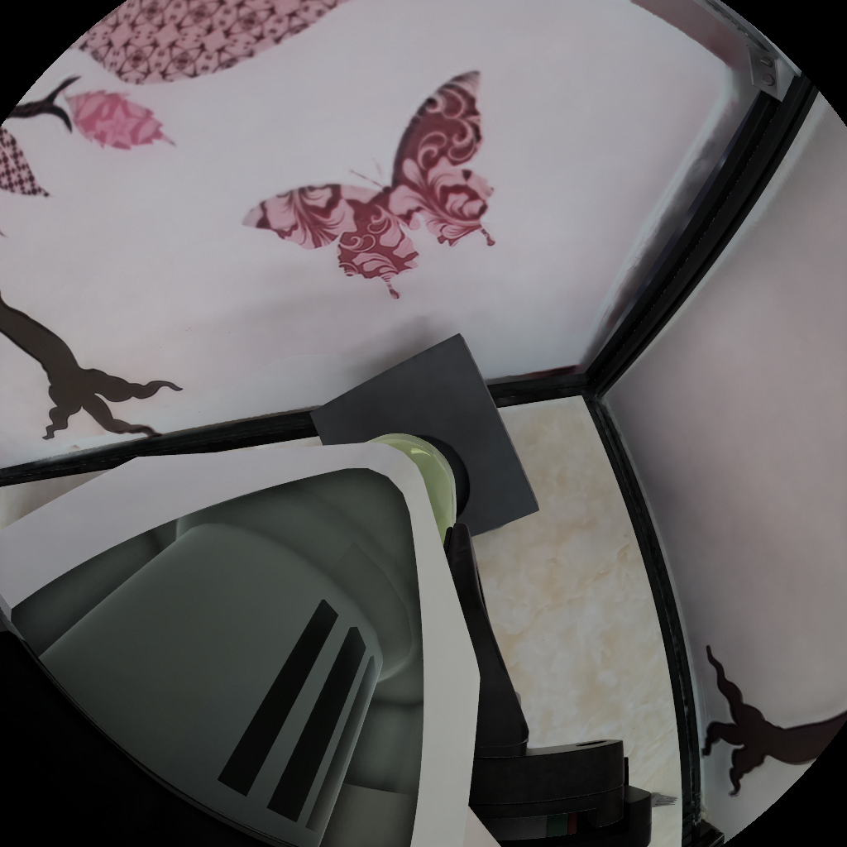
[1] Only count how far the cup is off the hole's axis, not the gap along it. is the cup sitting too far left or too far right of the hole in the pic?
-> too far left

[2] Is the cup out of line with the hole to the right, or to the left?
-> left

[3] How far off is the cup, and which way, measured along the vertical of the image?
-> 7.3 mm toward the top

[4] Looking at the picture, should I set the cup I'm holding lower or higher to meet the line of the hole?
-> lower

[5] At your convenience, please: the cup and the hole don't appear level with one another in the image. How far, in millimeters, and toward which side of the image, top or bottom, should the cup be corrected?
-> Toward the bottom, 7.3 mm

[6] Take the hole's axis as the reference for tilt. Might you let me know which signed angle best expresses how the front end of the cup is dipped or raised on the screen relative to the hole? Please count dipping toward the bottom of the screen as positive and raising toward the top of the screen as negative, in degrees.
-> -12°

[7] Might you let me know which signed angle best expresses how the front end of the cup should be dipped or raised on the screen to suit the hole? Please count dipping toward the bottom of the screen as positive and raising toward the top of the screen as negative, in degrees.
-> +12°

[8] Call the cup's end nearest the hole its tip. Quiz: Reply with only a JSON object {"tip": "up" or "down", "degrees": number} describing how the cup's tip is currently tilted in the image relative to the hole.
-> {"tip": "up", "degrees": 12}
